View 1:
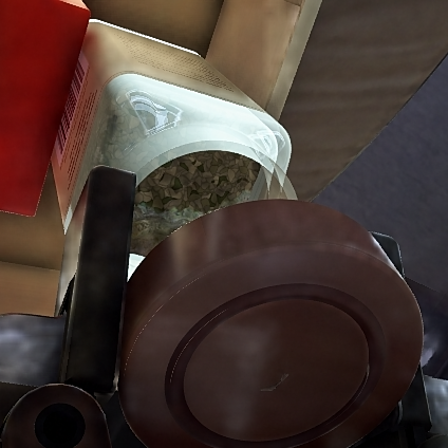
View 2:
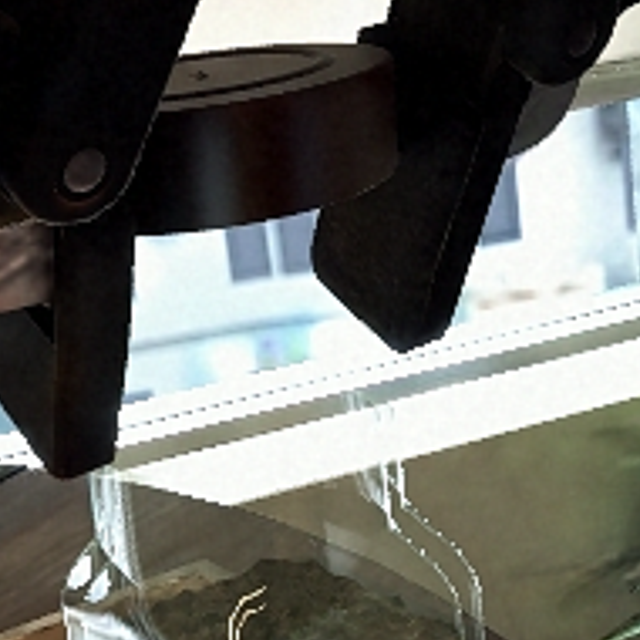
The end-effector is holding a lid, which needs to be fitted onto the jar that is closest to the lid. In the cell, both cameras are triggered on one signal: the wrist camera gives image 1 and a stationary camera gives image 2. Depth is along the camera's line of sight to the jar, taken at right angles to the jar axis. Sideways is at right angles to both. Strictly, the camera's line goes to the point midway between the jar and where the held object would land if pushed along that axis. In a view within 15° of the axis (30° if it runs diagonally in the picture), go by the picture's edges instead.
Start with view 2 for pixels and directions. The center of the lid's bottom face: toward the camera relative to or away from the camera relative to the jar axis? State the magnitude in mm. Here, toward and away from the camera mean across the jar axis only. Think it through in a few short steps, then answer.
View 2: leading end at (207, 181), jar at (236, 428)
View 1: leading end at (259, 320), jar at (206, 236)
Let g be the gap along the axis, d the offset away from view 2's camera, and s the offset to the right in view 2
s ≈ 0.7 mm
In view 2 it looks 29.1 mm out along the axis: 0.96 g + 0.28 d = 29.1
In view 1 it looks 0.3 mm across the axis (right is positive): 0.97 d + 0.24 s = 0.3
Solving: g = 30.3 mm, d = 0.1 mm
Answer: Away, 0.1 mm
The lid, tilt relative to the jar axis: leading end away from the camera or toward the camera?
Away
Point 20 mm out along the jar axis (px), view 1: (236, 286)
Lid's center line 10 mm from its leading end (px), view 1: (274, 364)
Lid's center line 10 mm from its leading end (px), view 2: (196, 96)
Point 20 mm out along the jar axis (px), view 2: (213, 269)
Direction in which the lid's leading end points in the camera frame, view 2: [0.14, 0.92, 0.37]
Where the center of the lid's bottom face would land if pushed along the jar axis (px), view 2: (242, 427)
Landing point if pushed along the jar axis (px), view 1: (209, 237)
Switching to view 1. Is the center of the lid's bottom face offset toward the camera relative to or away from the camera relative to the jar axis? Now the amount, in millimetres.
Away, 0.7 mm
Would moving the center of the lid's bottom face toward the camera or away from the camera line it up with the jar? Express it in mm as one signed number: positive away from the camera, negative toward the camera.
-0.7
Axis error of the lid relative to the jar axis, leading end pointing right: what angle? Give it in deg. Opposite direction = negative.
8
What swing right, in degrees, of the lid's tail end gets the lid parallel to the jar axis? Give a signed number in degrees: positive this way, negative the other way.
8
